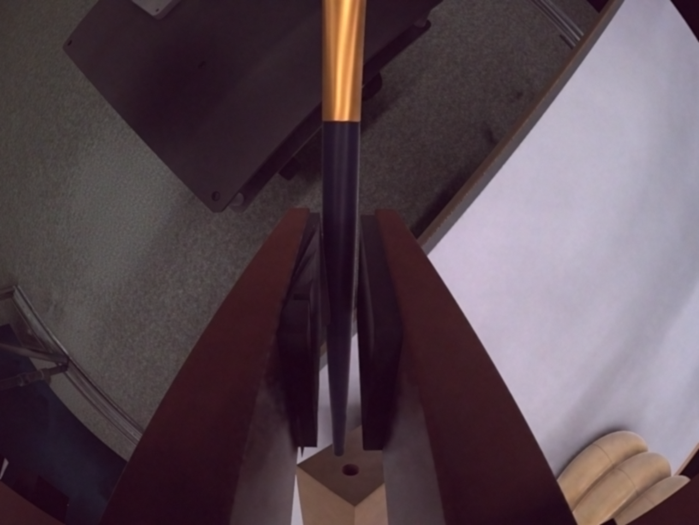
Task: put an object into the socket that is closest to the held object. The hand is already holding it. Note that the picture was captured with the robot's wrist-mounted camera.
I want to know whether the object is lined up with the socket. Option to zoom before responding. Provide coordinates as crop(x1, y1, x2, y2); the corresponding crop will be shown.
crop(280, 370, 410, 500)
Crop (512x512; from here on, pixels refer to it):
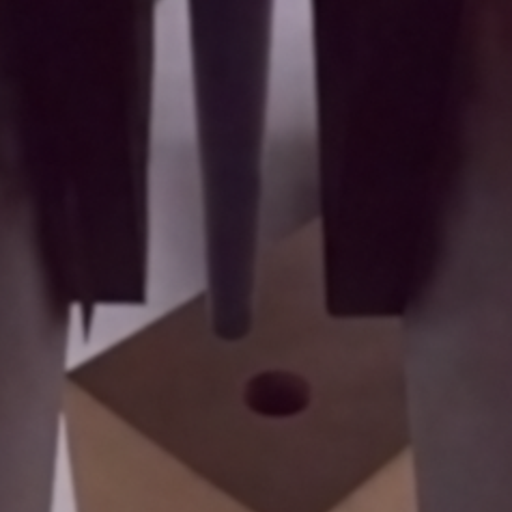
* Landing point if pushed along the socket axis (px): (233, 416)
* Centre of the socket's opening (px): (277, 393)
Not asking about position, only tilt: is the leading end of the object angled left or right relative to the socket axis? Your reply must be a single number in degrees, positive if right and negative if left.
-1
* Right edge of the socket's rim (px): (313, 393)
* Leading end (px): (231, 331)
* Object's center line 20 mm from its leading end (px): (231, 216)
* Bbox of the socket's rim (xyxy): [241, 370, 313, 418]
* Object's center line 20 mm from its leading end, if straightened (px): (229, 166)
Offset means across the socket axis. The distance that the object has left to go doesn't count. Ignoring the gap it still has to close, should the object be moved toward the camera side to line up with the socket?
No
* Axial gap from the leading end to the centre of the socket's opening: 12 mm
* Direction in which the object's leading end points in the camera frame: [-0.02, 0.90, 0.44]
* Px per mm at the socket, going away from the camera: 6.5
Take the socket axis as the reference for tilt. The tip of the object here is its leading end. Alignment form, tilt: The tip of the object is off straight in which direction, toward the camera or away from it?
The tip is off straight by 18° away from the camera.
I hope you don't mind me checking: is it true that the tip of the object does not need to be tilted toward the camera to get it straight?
No
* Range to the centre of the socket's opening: 13.8 cm
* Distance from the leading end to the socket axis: 6 mm
